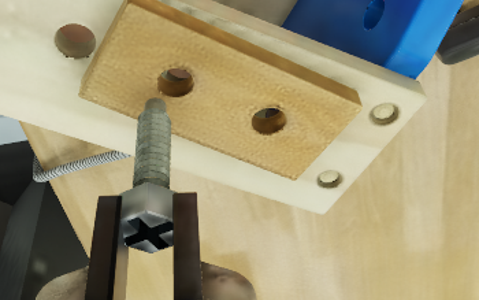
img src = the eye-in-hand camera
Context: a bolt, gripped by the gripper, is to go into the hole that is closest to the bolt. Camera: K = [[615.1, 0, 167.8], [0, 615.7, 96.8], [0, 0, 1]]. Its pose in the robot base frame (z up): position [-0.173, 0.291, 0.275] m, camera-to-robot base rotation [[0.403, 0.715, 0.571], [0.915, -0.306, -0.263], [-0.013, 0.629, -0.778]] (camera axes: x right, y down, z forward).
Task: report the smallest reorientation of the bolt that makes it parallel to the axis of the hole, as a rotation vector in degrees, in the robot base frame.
[-2, -3, 0]
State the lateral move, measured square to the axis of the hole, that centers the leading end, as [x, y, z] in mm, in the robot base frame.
[-2.4, 8.4, 0.0]
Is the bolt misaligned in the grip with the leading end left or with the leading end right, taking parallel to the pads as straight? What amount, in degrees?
1 degree right
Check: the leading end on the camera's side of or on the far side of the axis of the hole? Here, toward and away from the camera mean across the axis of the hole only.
far side
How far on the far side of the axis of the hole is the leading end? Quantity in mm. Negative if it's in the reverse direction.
5.7
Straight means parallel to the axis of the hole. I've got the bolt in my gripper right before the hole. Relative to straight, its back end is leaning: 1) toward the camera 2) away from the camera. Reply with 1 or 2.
2
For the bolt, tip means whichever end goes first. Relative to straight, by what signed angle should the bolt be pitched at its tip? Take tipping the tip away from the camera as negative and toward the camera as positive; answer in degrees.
-3°
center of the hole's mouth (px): (175, 83)
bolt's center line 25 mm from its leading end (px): (152, 161)
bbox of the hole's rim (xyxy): [157, 69, 194, 98]
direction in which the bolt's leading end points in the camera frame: [0.02, -0.67, 0.74]
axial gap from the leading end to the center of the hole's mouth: 4.5 mm
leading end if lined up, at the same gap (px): (175, 92)
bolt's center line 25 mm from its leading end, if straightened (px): (153, 158)
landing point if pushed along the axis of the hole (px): (155, 96)
